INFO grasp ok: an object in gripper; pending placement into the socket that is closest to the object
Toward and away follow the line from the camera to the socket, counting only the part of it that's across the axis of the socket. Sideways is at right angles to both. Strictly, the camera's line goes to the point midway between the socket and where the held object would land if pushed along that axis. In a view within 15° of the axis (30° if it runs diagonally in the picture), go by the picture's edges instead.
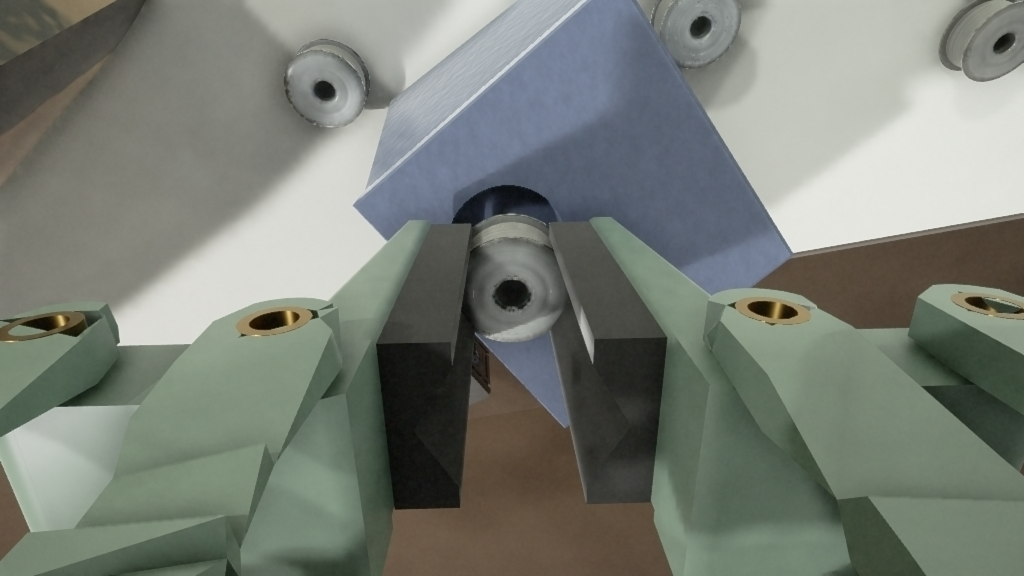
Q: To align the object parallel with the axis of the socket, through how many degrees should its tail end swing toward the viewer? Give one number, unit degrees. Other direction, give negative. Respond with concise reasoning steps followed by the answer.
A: Leading end at (511, 263)
10 mm back along its center line: (512, 289)
If it were straight, that would be at (517, 279)
The difference has a component of 7.3 px away from the viewer
At about 5.16 px/mm, that's 7.3 / 5.16 = 1.4 mm
Its tail end leans asin(1.4 / 10) = 8° that way, so its leading end points toward the viewer
Answer: 8

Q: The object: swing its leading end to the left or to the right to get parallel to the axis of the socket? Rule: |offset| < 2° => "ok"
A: Left

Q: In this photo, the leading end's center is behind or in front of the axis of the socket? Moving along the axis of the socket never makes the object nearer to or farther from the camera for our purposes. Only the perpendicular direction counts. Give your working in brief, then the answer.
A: Leading end at (511, 263), socket at (507, 245)
Gap along the axis ≈ 7.1 mm
Pushed straight in, it lands at (507, 254)
Its miss has a component of 7.9 px away from the viewer
Scale that way ≈ 4.57 px/mm
Offset = 7.9 / 4.57 = 1.7 mm
Answer: Behind

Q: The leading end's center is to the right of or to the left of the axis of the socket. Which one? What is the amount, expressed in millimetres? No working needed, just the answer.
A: 0.8 mm left

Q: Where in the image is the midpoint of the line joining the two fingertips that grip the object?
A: (511, 279)

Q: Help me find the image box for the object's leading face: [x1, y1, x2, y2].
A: [455, 212, 566, 310]

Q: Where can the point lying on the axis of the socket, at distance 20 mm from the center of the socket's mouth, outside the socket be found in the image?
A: (520, 274)

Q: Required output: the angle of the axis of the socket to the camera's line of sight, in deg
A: 16

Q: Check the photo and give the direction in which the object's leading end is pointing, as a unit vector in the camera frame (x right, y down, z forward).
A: [-0.02, -0.51, 0.86]

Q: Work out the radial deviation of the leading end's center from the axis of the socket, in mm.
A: 1.9
